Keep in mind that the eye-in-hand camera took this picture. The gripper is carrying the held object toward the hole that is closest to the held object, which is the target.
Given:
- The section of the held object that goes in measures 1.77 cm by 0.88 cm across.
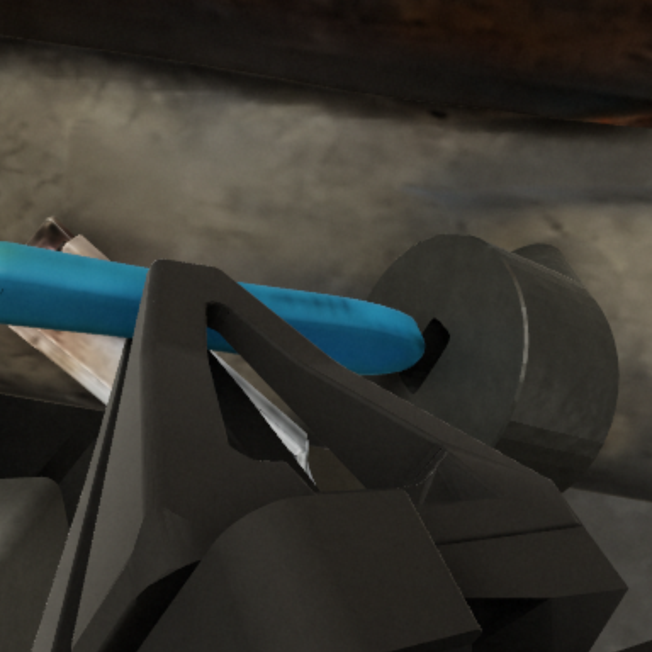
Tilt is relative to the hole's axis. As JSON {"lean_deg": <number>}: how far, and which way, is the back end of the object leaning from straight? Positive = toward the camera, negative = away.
{"lean_deg": 2}

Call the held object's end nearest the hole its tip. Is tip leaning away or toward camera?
away

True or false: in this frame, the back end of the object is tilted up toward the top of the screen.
False

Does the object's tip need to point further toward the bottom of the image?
Yes

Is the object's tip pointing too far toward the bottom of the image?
No

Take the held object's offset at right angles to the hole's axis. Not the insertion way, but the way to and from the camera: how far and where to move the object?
2 mm closer to the camera

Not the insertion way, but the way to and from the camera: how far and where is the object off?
2 mm too far from the camera

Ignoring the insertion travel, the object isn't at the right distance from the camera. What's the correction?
Bring it closer to the camera.

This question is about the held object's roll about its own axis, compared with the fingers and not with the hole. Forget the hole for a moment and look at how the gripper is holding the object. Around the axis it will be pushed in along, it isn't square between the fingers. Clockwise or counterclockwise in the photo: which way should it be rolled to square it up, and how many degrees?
counterclockwise, 6 degrees

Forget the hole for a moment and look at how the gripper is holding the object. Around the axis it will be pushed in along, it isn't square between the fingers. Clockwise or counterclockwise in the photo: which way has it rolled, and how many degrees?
clockwise, 6 degrees

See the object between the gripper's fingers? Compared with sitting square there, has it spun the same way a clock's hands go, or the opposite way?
It has spun the same way as a clock's hands, by 6°.

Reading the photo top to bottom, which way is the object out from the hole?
Toward the top

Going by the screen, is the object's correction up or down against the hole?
The correction is down on the screen.

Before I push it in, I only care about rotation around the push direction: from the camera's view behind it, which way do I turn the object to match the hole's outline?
Counterclockwise

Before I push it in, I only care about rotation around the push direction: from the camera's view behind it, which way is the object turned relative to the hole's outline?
Clockwise
